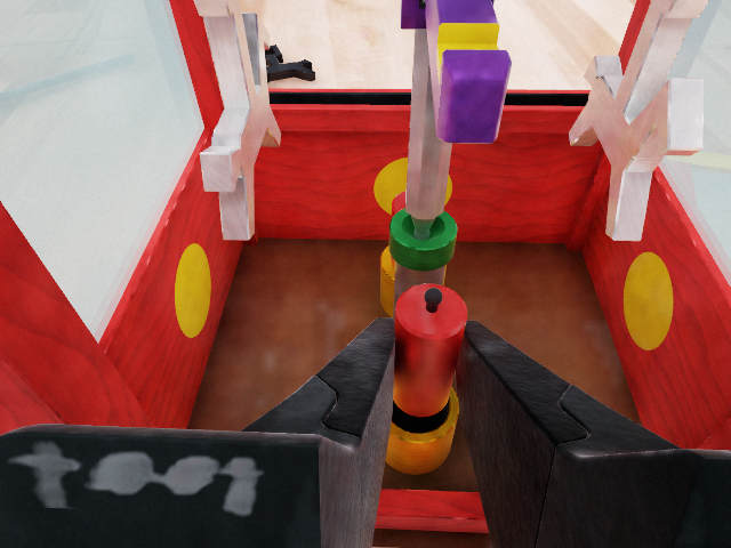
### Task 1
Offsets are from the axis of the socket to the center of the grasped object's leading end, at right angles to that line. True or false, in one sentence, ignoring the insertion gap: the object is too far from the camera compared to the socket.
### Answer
True, it is too far from the camera.

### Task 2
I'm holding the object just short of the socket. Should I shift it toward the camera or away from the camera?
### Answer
I should shift it toward the camera.

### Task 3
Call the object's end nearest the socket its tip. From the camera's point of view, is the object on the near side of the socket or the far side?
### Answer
The far side.
